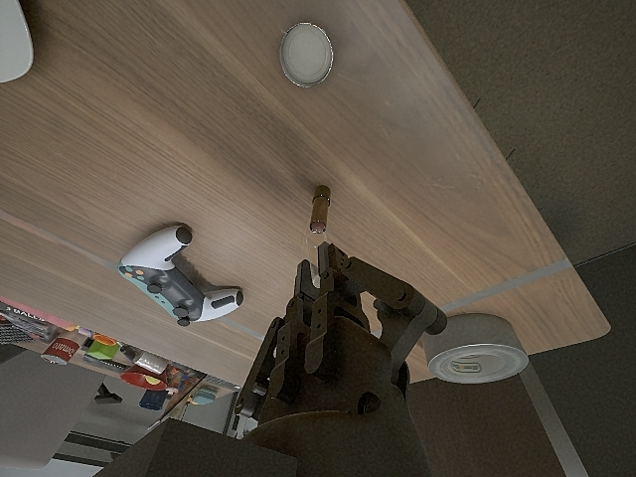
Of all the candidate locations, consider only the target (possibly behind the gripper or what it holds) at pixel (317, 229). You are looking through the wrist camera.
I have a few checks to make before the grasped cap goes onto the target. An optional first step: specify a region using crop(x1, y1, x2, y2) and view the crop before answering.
crop(250, 190, 350, 290)
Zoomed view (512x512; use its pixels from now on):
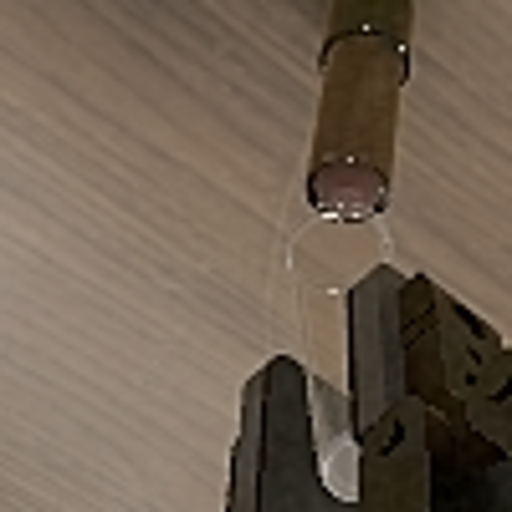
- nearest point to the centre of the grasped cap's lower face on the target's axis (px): (344, 217)
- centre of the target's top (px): (346, 203)
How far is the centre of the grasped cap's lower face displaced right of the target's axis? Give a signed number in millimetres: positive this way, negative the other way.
-0.5
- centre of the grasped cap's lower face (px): (337, 243)
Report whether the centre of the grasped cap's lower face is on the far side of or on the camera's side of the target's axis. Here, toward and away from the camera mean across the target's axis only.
far side
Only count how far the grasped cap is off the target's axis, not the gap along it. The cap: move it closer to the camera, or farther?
Closer
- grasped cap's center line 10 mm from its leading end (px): (344, 279)
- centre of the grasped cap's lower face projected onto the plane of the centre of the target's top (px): (339, 229)
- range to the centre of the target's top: 23.3 cm
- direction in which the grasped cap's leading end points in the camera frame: [-0.12, -0.61, 0.78]
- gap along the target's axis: 3.8 mm
